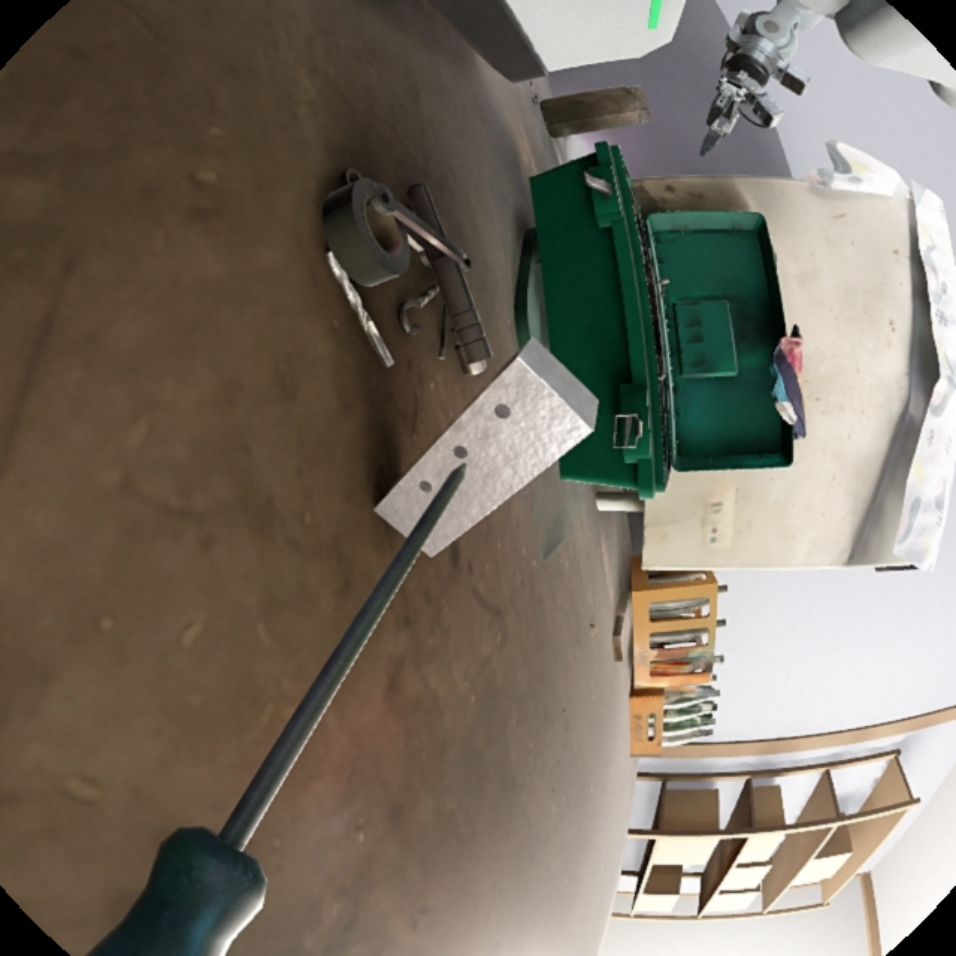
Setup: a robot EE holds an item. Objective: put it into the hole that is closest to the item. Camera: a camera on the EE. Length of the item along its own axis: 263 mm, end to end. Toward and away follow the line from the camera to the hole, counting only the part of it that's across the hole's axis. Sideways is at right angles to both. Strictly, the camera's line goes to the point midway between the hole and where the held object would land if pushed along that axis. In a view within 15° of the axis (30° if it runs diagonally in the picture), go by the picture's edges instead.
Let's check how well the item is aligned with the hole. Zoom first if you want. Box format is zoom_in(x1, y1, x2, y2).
zoom_in(380, 410, 530, 560)
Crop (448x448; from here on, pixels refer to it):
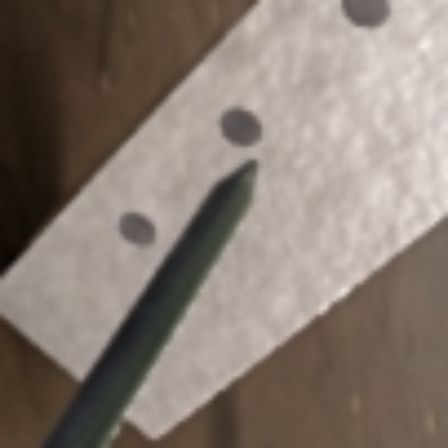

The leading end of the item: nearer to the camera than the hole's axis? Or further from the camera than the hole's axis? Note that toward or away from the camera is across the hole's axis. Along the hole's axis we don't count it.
nearer

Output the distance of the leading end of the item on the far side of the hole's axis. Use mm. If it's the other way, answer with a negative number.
-3.9

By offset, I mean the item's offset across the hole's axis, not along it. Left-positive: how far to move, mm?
4.2 mm

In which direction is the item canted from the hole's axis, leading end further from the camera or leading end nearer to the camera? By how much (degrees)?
0°

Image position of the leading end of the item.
(252, 164)

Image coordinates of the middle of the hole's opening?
(240, 127)

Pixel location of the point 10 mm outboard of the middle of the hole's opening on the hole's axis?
(216, 164)

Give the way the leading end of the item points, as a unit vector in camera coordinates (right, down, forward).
[0.31, -0.54, 0.79]

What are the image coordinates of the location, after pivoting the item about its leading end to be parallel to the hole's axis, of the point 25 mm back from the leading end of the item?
(185, 274)

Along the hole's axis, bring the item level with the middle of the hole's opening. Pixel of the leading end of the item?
(277, 124)
